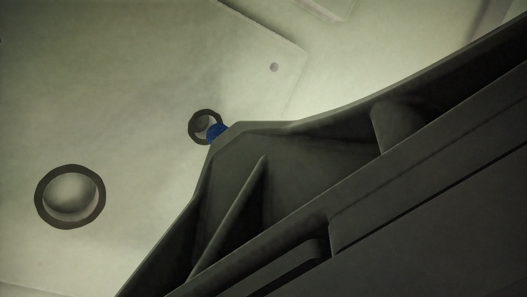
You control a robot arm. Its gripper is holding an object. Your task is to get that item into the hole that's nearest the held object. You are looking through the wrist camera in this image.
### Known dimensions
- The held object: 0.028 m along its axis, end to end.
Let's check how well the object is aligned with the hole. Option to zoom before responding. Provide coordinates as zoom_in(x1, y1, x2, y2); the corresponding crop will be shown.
zoom_in(160, 70, 260, 170)
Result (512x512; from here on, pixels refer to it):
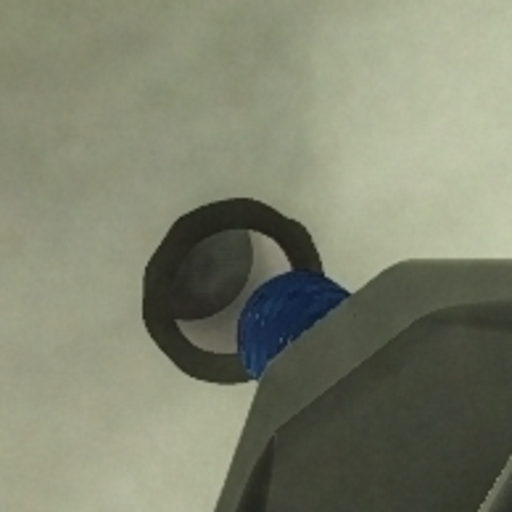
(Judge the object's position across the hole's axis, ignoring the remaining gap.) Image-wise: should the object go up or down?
Up
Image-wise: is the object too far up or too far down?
Too far down
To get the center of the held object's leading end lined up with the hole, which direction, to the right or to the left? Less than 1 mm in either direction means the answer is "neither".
left
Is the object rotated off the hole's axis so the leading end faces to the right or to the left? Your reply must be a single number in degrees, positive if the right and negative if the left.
1
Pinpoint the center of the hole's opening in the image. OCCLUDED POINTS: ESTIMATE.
(235, 293)
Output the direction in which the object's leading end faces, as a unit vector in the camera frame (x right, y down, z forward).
[-0.39, -0.27, 0.88]
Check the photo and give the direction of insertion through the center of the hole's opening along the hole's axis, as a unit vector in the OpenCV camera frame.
[-0.40, -0.28, 0.87]
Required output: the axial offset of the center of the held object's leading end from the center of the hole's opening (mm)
5
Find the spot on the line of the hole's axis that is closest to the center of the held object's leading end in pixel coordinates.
(259, 312)
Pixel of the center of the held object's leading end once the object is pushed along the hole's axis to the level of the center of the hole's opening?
(268, 310)
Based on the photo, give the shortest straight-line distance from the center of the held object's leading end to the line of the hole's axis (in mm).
3
